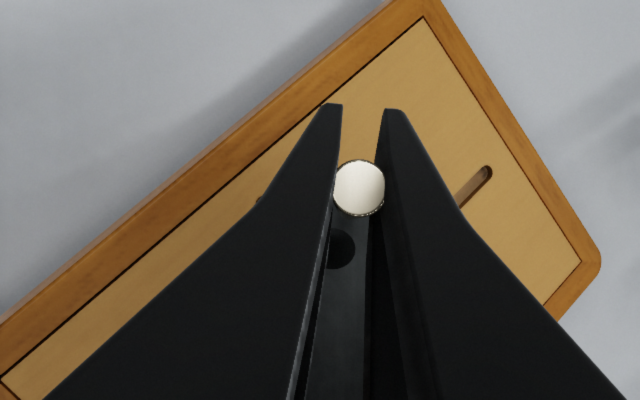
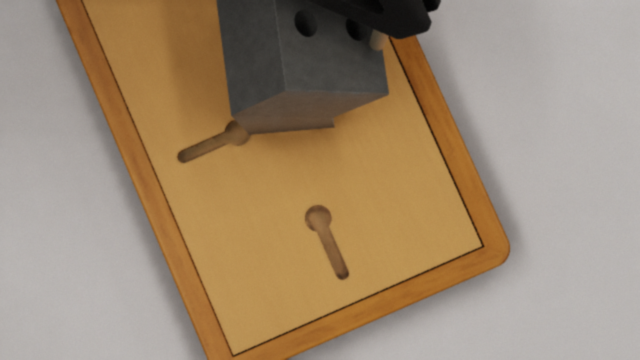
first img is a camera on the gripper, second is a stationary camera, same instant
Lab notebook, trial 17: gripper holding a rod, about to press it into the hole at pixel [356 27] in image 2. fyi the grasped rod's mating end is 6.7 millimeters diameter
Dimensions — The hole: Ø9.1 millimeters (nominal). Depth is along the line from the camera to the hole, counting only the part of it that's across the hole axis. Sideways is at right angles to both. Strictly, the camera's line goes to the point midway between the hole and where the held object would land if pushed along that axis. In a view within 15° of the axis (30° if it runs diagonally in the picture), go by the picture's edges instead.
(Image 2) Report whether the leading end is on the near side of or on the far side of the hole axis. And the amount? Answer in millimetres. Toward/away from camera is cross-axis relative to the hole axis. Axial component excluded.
2 mm to the far side
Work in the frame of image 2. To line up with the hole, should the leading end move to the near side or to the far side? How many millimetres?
2 mm to the near side
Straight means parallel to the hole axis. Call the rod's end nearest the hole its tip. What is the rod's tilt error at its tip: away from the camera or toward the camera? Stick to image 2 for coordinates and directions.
The tip is off by 18.0° away from the camera.
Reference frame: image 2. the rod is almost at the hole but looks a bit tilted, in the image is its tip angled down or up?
its tip is angled down.
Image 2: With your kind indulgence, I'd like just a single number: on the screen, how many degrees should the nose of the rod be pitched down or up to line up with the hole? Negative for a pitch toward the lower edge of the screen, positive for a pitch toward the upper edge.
+23.7°
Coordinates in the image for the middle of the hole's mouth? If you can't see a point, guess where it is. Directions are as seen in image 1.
(331, 248)
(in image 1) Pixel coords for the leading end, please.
(349, 206)
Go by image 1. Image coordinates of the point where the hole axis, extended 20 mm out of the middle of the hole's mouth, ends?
(334, 189)
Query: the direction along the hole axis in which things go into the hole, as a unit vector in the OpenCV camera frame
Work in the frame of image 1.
[0.00, 0.55, 0.83]
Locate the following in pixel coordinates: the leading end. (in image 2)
(376, 44)
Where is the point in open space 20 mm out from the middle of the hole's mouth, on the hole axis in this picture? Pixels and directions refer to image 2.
(395, 8)
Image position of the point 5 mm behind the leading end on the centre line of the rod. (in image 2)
(379, 36)
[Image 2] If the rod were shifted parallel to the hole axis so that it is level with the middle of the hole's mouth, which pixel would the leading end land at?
(369, 47)
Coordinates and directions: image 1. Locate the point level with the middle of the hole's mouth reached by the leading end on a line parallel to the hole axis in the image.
(348, 216)
